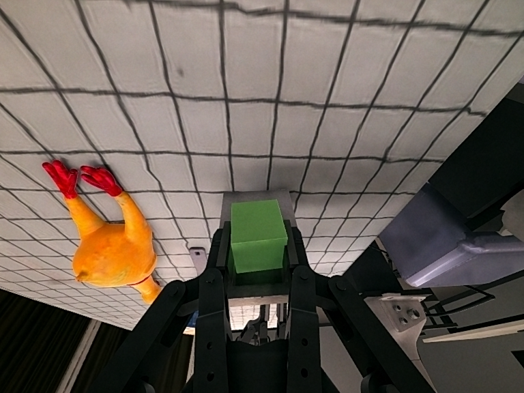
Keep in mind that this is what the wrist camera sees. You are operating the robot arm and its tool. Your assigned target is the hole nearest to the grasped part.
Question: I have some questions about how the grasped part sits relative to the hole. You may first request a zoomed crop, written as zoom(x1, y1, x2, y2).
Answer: zoom(220, 210, 320, 310)
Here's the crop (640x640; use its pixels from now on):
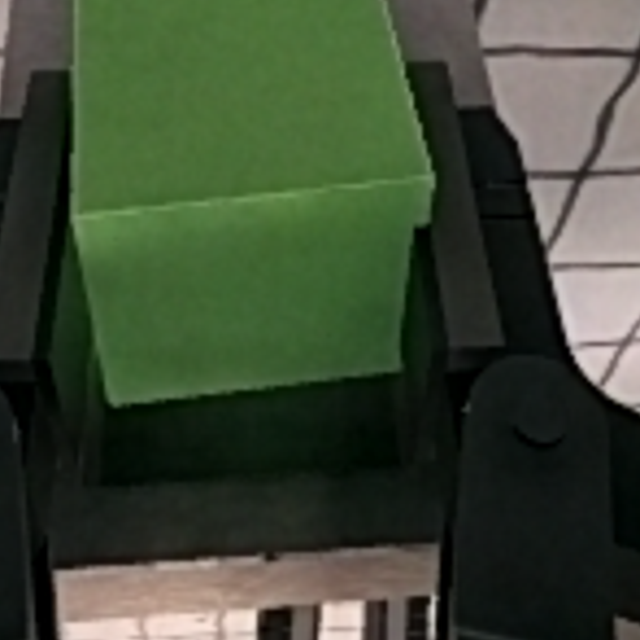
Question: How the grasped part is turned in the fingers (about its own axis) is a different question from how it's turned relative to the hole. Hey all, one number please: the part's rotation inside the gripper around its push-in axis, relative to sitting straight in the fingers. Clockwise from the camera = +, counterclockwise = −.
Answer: -6°
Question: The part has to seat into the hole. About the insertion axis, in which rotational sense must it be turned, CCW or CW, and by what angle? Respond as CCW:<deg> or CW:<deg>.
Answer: CW:3
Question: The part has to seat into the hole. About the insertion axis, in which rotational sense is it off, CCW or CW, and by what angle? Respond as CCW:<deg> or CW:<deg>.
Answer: CCW:3
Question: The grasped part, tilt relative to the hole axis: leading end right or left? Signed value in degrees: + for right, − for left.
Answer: -1
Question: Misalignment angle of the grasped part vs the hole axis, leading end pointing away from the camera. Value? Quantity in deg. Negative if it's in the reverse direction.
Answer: -6
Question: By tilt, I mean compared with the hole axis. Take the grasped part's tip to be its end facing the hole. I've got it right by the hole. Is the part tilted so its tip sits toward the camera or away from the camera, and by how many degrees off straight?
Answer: Tip toward the camera, 6°
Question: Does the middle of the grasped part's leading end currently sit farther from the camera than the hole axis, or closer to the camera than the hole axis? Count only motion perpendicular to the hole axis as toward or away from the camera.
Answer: Farther
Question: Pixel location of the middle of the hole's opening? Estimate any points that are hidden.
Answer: (242, 308)
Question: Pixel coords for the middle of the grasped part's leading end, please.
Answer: (244, 250)
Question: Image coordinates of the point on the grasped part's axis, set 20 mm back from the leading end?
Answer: (240, 148)
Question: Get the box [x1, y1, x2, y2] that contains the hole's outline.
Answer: [82, 160, 415, 489]
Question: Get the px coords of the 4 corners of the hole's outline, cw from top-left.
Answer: (97, 177), (372, 160), (415, 465), (82, 489)
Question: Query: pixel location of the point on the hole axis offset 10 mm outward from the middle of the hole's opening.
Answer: (239, 270)
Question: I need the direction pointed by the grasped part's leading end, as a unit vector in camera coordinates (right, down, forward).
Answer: [0.01, 0.77, 0.64]
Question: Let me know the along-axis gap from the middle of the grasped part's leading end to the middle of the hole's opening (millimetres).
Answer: 6.6
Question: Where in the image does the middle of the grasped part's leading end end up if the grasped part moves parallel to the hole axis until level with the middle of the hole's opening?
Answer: (245, 274)
